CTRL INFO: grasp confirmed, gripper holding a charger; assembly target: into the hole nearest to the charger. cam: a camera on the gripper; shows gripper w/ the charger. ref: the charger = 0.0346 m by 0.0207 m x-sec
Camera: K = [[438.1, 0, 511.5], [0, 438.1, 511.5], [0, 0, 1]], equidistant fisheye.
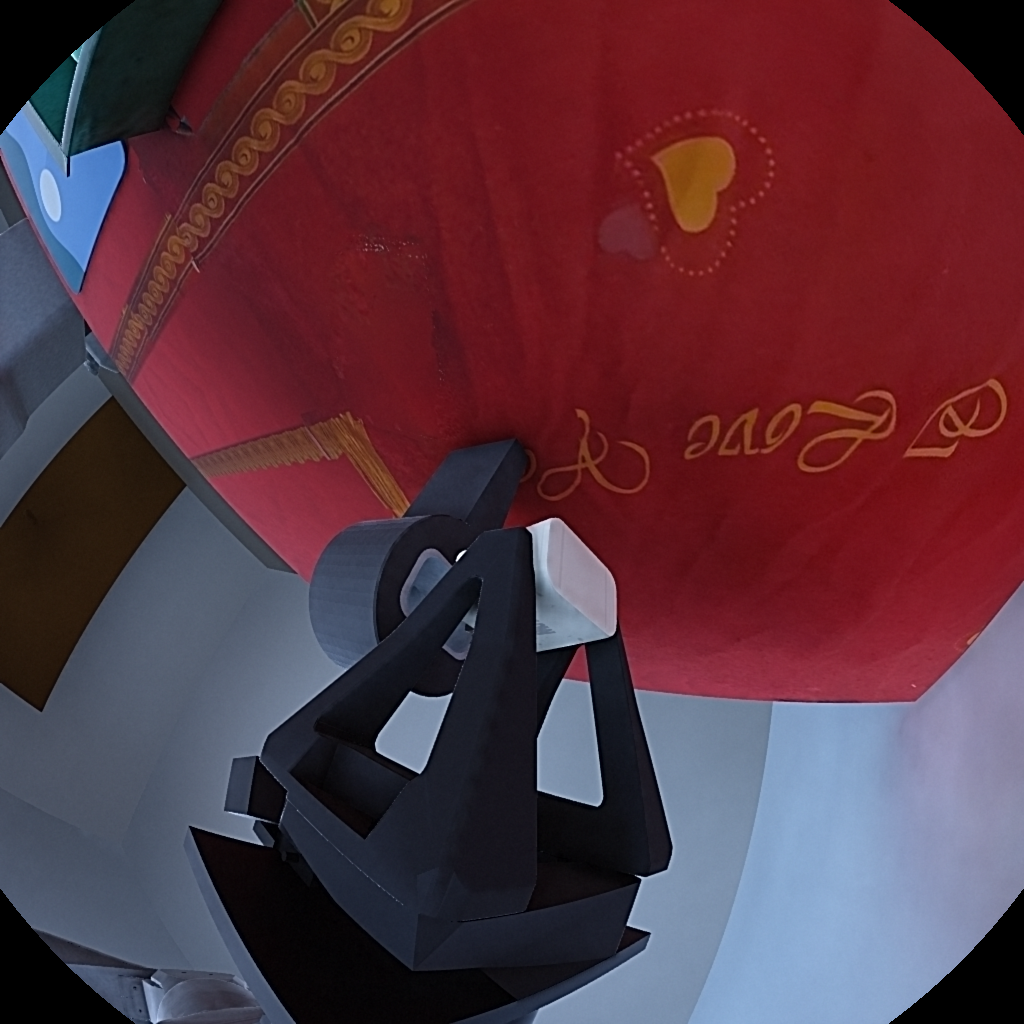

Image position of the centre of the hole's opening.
[447, 606]
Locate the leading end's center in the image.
[453, 615]
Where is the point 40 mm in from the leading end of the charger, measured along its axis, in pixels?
[566, 585]
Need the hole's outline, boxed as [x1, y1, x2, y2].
[407, 556, 481, 653]
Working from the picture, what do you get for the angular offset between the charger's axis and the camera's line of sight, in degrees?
47 degrees
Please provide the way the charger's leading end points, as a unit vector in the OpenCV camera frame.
[-0.79, 0.32, 0.52]
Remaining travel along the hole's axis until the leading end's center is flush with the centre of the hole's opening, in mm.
10.8 mm
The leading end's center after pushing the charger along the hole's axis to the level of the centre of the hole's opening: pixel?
[428, 612]
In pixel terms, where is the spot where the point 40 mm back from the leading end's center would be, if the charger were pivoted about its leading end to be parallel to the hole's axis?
[572, 625]
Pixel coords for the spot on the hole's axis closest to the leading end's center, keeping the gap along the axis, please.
[472, 609]
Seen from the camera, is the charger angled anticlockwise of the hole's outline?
Yes
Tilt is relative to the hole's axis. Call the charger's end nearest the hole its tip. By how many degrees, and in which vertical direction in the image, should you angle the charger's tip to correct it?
15° up
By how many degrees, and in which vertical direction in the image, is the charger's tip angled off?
15° down
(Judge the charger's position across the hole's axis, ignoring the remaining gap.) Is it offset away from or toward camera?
Toward
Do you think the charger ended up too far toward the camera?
Yes
